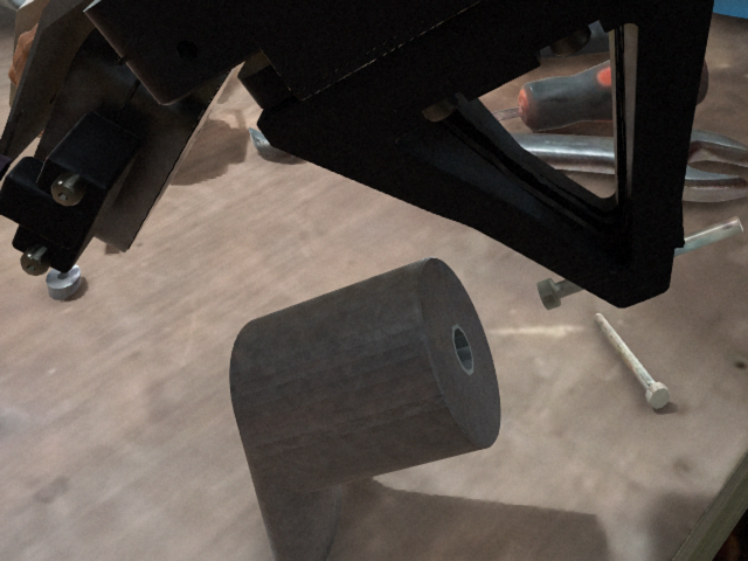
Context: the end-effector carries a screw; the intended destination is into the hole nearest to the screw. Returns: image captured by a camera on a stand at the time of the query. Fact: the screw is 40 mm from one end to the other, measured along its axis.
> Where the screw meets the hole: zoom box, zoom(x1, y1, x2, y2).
zoom(380, 210, 610, 440)
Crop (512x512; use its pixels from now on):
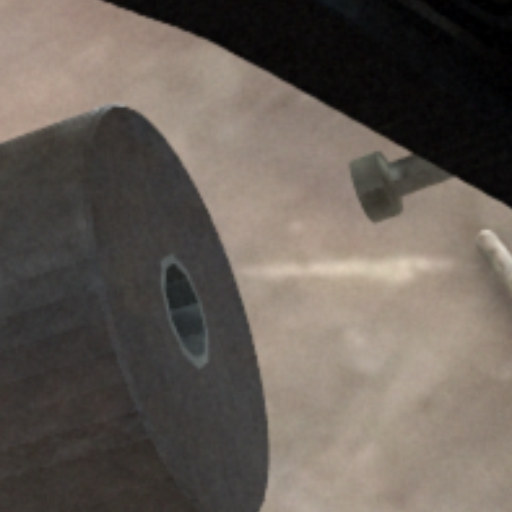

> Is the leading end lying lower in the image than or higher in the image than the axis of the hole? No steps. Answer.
Higher

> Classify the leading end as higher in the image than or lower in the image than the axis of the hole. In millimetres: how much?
Higher, 6 mm

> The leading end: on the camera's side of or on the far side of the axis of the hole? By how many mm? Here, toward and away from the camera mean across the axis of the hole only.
Camera's side, 3 mm

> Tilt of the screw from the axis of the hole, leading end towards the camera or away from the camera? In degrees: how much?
0°
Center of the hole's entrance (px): [185, 310]
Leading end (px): [361, 192]
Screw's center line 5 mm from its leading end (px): [411, 173]
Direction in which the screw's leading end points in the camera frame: [-0.86, 0.35, 0.37]
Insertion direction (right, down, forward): [-0.88, 0.31, 0.37]
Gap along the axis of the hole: 21 mm
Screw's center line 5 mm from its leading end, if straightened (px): [412, 176]
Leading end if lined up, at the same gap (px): [386, 249]
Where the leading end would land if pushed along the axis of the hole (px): [159, 256]
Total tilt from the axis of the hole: 3°
